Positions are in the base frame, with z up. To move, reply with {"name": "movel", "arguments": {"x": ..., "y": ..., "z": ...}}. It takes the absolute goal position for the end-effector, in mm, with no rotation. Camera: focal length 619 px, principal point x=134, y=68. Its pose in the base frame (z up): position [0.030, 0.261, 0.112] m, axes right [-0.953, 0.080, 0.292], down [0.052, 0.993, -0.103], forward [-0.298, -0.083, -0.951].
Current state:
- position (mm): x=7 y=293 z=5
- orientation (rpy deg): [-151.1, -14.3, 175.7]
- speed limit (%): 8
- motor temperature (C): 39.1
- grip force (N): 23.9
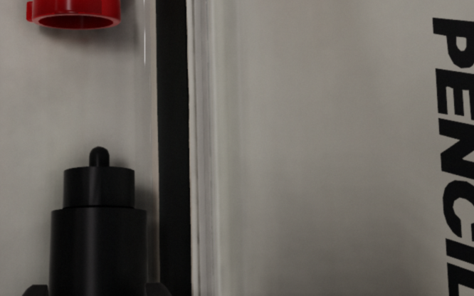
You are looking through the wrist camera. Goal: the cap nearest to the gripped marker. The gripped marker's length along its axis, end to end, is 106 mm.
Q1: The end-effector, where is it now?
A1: x=7 y=293 z=5
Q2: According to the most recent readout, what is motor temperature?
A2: 39.1 C
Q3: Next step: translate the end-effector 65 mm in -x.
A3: {"name": "movel", "arguments": {"x": -58, "y": 293, "z": 5}}
